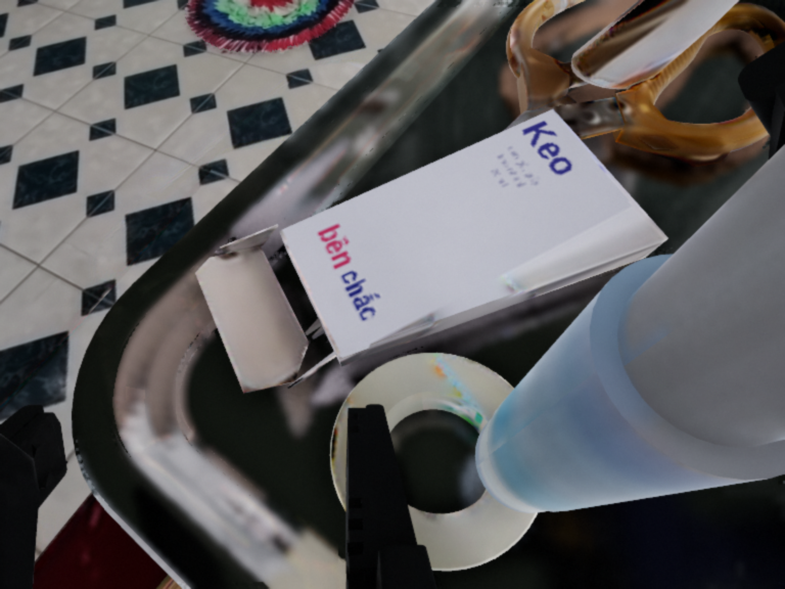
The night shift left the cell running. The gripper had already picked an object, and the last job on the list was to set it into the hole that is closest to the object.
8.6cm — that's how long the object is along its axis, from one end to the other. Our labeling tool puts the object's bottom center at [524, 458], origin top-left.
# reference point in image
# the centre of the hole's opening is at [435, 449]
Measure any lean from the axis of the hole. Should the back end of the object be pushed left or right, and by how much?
Left, 5°

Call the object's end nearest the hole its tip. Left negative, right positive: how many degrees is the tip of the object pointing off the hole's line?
-5°

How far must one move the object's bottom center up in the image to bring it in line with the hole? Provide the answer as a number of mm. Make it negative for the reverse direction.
3.0

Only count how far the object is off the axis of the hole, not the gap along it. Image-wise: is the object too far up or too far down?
Too far down

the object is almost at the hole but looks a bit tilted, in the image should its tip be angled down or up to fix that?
its tip should be angled down.
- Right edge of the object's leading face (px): [574, 458]
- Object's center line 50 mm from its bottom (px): [639, 393]
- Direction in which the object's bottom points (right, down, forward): [-0.01, 0.47, 0.88]

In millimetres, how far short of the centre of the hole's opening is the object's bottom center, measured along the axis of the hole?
Hard to tell when looking along the axis: about 0 to 8 mm. A side view would settle it.
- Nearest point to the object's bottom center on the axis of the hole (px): [436, 445]
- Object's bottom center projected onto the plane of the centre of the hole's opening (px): [521, 461]
